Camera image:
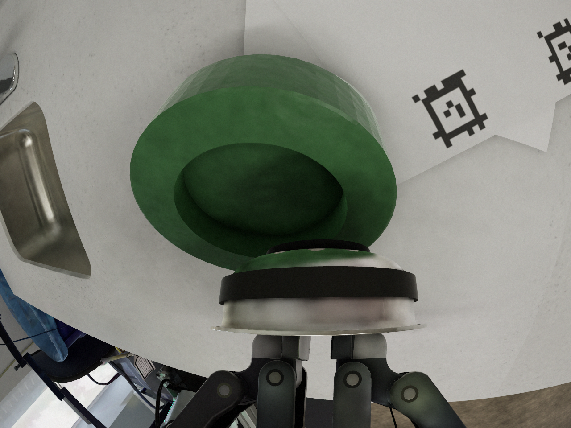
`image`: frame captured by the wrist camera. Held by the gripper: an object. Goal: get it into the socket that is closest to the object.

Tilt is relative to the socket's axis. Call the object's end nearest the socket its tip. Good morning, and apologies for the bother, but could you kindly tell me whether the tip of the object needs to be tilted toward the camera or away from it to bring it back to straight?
Away
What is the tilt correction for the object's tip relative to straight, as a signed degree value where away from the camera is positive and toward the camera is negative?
+17°
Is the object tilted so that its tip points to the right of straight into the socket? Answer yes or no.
no
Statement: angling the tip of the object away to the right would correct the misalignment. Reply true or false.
true
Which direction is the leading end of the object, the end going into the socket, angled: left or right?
left
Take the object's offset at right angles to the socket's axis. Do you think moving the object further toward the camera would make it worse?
No
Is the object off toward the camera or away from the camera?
away from the camera
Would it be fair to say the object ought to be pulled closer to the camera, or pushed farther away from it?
pulled
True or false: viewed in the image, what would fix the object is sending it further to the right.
False
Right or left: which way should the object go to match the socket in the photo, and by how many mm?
Left, 26.2 mm
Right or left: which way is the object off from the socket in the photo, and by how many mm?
Right, 26.2 mm
